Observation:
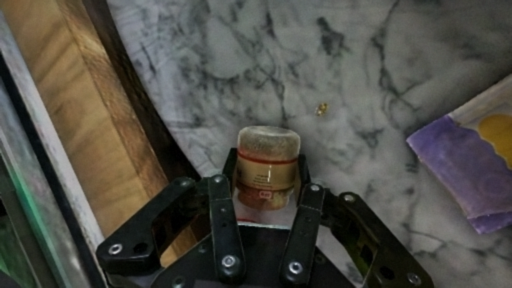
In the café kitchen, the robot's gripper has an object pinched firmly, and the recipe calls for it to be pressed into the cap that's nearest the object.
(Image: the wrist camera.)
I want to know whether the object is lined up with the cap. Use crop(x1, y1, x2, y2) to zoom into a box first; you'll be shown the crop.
crop(130, 80, 320, 270)
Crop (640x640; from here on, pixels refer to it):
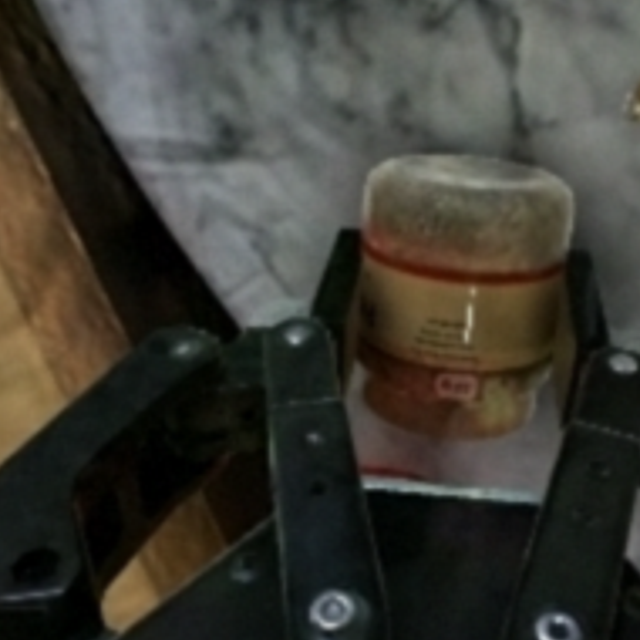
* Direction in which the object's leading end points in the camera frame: [-0.09, 0.96, 0.25]
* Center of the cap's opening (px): [376, 510]

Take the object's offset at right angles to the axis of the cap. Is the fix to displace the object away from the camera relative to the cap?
Yes

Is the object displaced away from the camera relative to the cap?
No
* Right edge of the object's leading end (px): [533, 404]
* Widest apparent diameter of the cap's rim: 167 px
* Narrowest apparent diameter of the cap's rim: 92 px
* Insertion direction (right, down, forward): [-0.10, 0.98, 0.19]
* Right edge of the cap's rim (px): [459, 520]
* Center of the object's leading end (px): [448, 395]
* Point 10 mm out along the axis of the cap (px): [379, 472]

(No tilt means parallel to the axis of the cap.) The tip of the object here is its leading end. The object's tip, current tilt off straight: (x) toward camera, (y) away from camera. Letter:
y
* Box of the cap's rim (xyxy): [292, 468, 458, 561]
